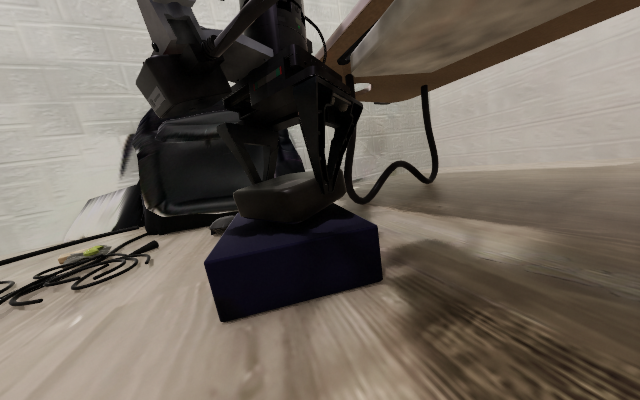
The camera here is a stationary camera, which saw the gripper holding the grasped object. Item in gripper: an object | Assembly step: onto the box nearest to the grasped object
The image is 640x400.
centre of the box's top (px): [284, 216]
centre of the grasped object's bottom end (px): [295, 206]
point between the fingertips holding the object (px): [290, 191]
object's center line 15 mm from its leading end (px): [291, 192]
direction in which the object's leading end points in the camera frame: [0.20, 0.94, 0.26]
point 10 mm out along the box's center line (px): [282, 207]
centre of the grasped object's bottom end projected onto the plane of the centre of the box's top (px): [297, 217]
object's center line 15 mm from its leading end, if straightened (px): [292, 192]
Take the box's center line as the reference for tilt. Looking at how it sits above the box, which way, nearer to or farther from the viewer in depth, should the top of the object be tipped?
Away from the viewer
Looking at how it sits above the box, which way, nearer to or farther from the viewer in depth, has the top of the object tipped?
Toward the viewer
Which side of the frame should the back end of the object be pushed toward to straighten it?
Right
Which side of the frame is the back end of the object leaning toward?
Left
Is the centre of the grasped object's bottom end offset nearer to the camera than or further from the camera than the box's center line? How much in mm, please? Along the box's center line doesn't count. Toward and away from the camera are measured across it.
Hard to tell from this view: probably between 22.0 mm nearer and 2.0 mm nearer. A closer look or another angle would help.
